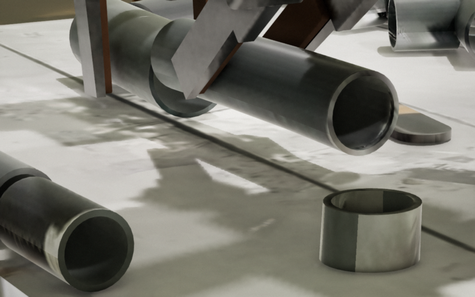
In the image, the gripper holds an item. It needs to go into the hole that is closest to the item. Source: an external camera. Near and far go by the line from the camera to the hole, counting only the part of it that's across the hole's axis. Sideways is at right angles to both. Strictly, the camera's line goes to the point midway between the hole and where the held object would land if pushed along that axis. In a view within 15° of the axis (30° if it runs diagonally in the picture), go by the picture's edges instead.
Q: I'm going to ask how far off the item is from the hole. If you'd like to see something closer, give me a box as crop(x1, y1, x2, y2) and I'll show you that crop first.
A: crop(110, 0, 350, 240)
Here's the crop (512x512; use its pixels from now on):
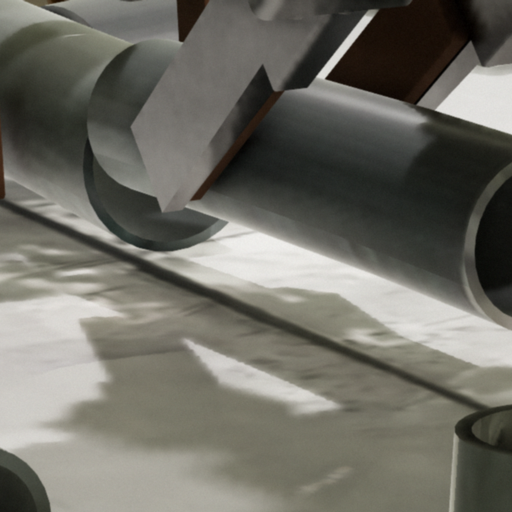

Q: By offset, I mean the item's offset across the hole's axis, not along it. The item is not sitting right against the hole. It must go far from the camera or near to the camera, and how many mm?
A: Far from the camera, by 7.6 mm.

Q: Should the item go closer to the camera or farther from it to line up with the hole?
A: Farther

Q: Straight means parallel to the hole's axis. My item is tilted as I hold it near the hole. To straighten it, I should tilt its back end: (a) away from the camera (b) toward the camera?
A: b

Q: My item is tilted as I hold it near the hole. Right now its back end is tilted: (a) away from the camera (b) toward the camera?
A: a

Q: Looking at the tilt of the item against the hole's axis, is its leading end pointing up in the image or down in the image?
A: down

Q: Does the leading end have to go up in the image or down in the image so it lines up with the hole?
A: down

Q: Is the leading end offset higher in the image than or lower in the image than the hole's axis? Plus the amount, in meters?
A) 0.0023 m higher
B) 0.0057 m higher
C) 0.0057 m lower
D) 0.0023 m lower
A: B

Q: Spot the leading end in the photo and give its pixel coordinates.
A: [155, 115]

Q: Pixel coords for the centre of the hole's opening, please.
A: [170, 159]

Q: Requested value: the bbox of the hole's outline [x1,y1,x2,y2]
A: [93, 76, 247, 239]

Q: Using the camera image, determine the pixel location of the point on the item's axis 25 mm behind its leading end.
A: [227, 138]

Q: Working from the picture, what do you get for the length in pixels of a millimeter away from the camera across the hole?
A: 5.2

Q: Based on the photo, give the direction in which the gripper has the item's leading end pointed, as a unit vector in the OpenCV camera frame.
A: [-0.51, -0.21, 0.83]

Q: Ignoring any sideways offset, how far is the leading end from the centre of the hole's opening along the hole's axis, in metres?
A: 0.0028 m
